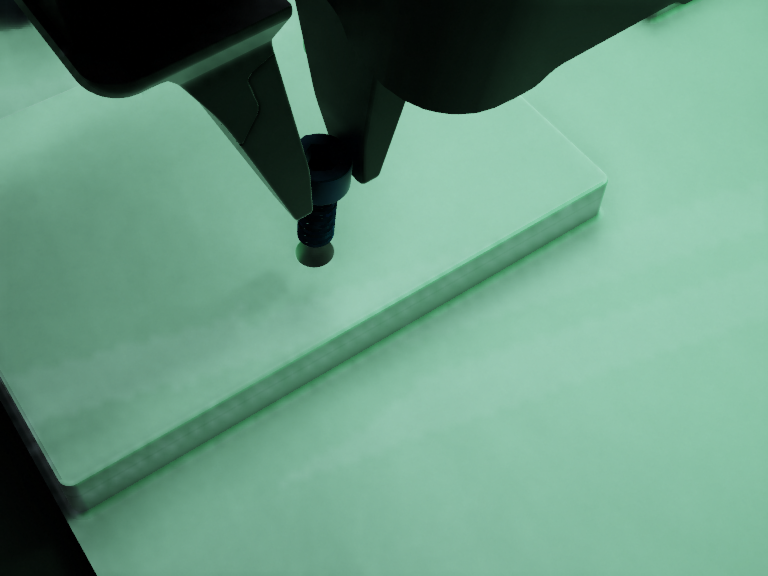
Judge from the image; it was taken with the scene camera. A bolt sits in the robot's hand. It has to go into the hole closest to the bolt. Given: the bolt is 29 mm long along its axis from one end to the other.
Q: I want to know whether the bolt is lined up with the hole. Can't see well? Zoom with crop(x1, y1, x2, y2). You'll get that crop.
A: crop(200, 110, 420, 330)
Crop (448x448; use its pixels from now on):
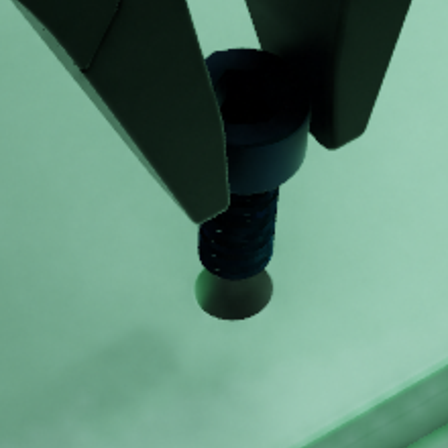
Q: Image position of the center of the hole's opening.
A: (233, 288)
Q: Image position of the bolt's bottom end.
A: (235, 251)
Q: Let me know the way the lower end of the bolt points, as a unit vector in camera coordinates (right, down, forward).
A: [-0.09, 0.51, 0.86]
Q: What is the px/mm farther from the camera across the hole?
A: 6.8
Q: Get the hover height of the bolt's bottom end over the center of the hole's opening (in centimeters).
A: 1.22
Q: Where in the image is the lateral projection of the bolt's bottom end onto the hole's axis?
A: (229, 222)
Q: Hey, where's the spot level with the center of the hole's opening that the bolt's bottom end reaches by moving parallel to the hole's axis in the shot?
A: (238, 317)
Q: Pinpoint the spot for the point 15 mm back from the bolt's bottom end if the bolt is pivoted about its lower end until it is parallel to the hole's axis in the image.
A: (230, 162)
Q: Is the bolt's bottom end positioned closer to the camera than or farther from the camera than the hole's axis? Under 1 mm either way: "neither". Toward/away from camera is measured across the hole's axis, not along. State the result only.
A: Closer
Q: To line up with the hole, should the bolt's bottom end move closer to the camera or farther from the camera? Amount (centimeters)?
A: 0.42 cm farther
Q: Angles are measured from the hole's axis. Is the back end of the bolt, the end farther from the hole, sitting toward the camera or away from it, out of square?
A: Toward the camera
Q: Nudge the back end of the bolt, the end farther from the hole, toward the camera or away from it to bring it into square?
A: Away from it
